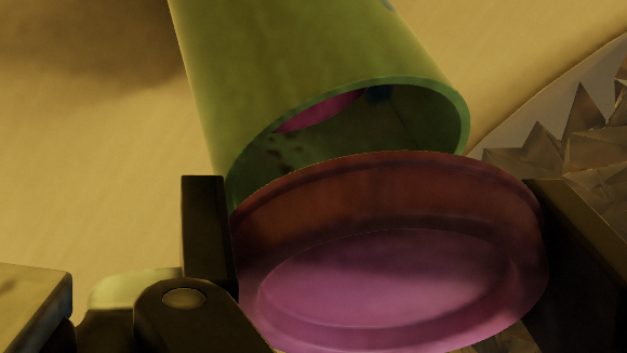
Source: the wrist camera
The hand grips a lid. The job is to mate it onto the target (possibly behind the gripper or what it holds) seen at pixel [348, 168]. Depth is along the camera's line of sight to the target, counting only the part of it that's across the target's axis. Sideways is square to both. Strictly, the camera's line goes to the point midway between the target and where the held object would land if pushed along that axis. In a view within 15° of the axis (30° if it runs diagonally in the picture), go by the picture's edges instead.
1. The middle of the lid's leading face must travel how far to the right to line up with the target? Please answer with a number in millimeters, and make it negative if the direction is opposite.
0.9
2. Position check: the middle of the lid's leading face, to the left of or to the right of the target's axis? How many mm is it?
0.9 mm left
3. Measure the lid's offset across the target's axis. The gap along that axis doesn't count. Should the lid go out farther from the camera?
Yes
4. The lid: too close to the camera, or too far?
Too close
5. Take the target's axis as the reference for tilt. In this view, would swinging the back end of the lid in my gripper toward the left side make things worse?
Yes
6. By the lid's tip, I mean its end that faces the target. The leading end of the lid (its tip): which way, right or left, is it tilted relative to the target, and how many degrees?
Right, 14.7°
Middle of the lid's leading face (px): (377, 241)
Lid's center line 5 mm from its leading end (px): (382, 270)
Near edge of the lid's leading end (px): (338, 156)
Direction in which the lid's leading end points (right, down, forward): [-0.01, -0.75, 0.66]
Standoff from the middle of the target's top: 18.0 mm
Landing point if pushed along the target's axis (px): (334, 151)
